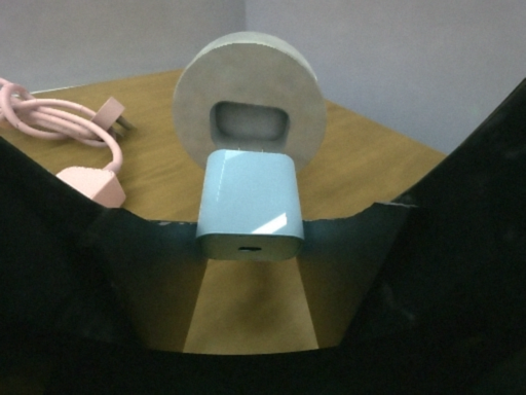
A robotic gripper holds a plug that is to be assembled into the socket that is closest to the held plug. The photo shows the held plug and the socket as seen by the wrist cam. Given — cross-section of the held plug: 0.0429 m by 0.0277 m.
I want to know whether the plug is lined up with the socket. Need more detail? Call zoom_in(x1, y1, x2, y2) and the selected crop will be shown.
zoom_in(90, 70, 320, 300)
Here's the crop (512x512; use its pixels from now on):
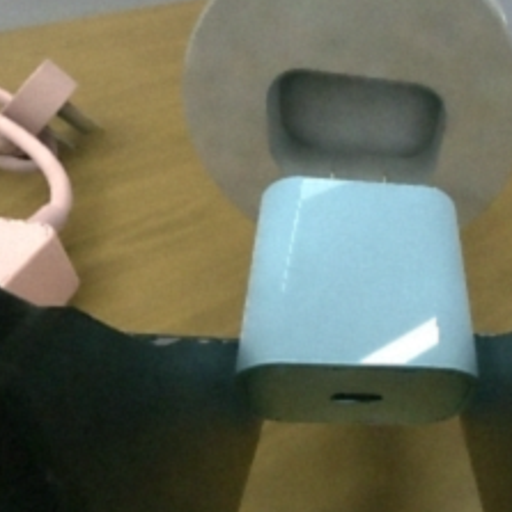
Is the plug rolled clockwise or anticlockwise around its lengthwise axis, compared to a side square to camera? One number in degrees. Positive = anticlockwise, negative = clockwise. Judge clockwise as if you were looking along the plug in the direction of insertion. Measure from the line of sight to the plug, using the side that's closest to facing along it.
-5
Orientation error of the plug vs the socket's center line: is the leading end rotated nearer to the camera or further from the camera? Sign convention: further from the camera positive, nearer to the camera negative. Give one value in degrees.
-10
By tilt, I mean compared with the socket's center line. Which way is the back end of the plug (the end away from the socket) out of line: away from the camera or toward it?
Away from the camera
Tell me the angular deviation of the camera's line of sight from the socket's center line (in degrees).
29°
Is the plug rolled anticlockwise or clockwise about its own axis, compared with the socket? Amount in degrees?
Clockwise, 1°
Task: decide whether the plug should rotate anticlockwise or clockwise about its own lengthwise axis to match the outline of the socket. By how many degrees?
Anticlockwise, 1°
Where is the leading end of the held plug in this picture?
(358, 176)
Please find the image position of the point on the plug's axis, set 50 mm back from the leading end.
(357, 357)
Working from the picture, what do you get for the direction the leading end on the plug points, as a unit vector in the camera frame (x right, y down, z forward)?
[-0.03, -0.82, 0.57]
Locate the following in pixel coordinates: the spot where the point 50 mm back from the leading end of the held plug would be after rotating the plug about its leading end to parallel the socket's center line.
(338, 330)
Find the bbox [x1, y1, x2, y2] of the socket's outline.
[266, 68, 446, 190]
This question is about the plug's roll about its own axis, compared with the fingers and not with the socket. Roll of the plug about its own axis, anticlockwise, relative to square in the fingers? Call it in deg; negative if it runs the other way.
-6
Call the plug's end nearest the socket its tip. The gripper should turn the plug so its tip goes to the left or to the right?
So the tip goes to the right.
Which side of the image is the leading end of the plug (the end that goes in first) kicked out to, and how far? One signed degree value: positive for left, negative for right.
5°
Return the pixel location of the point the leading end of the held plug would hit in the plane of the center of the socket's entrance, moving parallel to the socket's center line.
(363, 136)
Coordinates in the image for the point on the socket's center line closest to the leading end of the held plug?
(349, 174)
